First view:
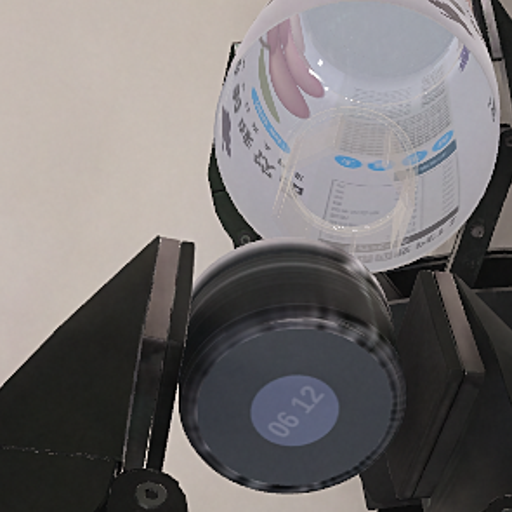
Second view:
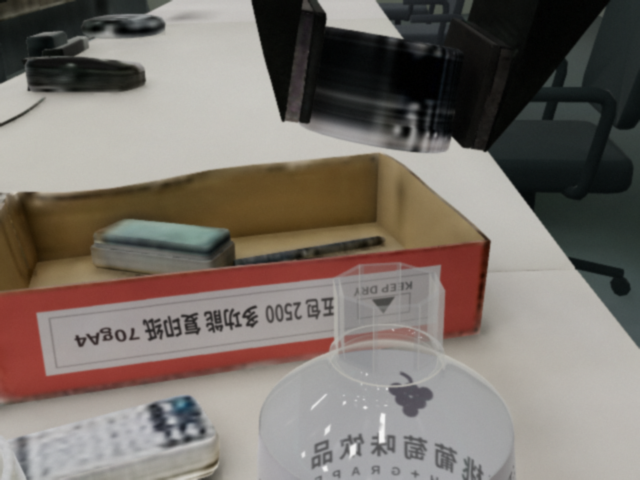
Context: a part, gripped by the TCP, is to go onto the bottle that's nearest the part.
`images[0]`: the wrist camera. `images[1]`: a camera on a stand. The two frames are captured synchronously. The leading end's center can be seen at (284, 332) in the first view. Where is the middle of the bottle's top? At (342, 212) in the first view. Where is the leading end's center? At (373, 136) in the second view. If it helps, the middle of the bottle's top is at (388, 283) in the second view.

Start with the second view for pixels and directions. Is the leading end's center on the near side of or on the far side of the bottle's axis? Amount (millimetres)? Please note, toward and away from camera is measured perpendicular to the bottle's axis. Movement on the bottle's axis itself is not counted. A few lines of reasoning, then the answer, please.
The second view: leading end at (373, 136), bottle at (388, 283)
The first view: leading end at (284, 332), bottle at (342, 212)
Let g be the gap along the axis, d the offset away from the second view's camera, and s the offset to the right in the second view
s ≈ -3.6 mm
In the second view it looks 30.5 mm out along the axis: 0.9 g + 0.43 d = 30.5
In the first view it looks 19.3 mm out along the axis: 0.44 g - 0.86 d + 0.24 s = 19.3
Solving: g = 36.2 mm, d = -4.9 mm
Answer: 4.9 mm to the near side

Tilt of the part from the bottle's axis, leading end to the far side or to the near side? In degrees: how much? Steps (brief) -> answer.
If it were straight, the part would be seen about 76° from end-on
It's seen about 83° from end-on
Its rear end leans 83 - 76 = 7° to the far side, so its leading end points to the near side
Answer: 7° to the near side

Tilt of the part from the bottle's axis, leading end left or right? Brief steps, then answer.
Leading end at (373, 136)
20 mm back along its center line: (391, 38)
If it were straight, that would be at (373, 38)
The difference has a component of 17.9 px right
At about 5.02 px/mm, that's 17.9 / 5.02 = 3.6 mm
Its rear end leans asin(3.6 / 20) = 10° that way, so its leading end points left
Answer: left

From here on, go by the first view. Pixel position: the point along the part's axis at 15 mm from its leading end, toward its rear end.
(292, 389)

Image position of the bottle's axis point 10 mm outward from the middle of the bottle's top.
(337, 237)

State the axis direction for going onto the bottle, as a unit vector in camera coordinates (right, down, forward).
[0.15, -0.38, 0.91]

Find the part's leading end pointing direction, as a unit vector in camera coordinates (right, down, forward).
[-0.07, -0.33, 0.94]

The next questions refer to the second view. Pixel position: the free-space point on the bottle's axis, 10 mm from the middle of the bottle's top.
(388, 243)

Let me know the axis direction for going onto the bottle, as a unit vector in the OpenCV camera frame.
[0.02, 0.93, 0.38]

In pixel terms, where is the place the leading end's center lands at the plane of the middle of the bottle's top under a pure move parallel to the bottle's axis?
(372, 292)

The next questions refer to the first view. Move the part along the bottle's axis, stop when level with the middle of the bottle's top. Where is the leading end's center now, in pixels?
(313, 224)

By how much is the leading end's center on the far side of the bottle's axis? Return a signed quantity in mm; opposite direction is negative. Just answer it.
3.8

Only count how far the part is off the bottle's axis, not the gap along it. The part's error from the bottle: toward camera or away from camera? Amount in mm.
Away from camera, 3.8 mm.
